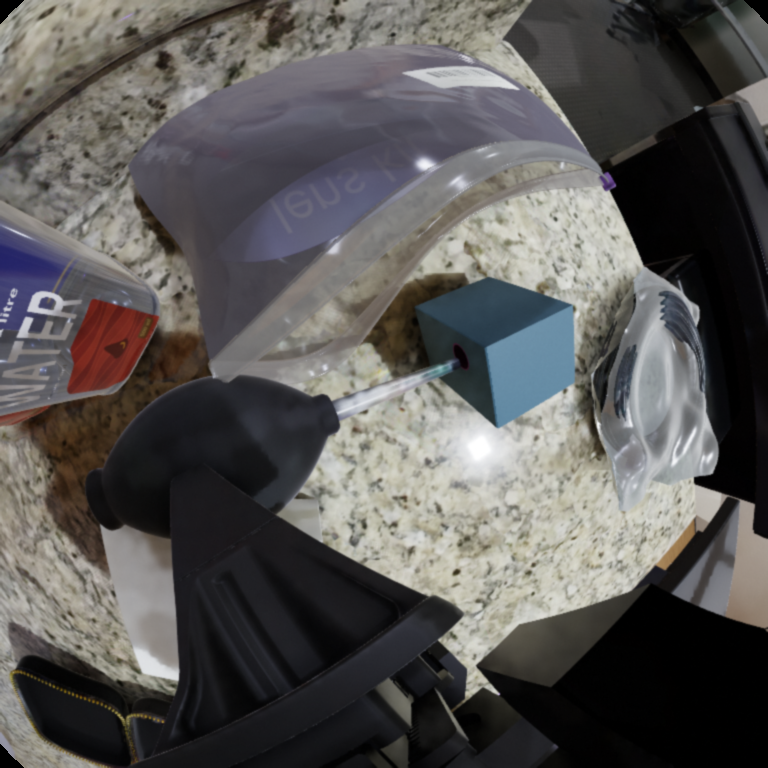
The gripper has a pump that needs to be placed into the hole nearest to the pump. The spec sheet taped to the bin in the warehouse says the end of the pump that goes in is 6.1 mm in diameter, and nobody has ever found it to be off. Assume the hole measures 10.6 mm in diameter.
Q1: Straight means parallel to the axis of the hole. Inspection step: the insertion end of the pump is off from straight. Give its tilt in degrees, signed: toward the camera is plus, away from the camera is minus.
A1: -10°
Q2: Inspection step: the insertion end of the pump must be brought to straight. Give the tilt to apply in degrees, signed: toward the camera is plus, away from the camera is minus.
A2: 10°
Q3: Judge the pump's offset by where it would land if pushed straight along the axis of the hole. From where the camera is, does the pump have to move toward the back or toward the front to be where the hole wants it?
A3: front
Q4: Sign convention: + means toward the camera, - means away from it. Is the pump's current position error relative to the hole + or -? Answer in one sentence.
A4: The error is -.
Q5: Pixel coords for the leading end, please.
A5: (459, 362)
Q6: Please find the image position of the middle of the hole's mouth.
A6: (460, 356)
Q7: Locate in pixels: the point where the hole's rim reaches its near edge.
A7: (465, 354)
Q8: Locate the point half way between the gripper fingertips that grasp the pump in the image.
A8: (220, 499)
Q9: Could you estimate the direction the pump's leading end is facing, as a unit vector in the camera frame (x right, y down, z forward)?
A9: [0.88, -0.34, 0.32]
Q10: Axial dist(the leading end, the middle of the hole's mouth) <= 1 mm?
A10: Yes
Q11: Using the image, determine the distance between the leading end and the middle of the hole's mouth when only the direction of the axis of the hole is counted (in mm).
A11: 1
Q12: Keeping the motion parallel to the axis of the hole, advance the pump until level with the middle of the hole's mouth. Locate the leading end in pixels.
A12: (461, 361)
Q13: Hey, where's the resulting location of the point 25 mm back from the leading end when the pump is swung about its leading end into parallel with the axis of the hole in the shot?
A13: (404, 388)
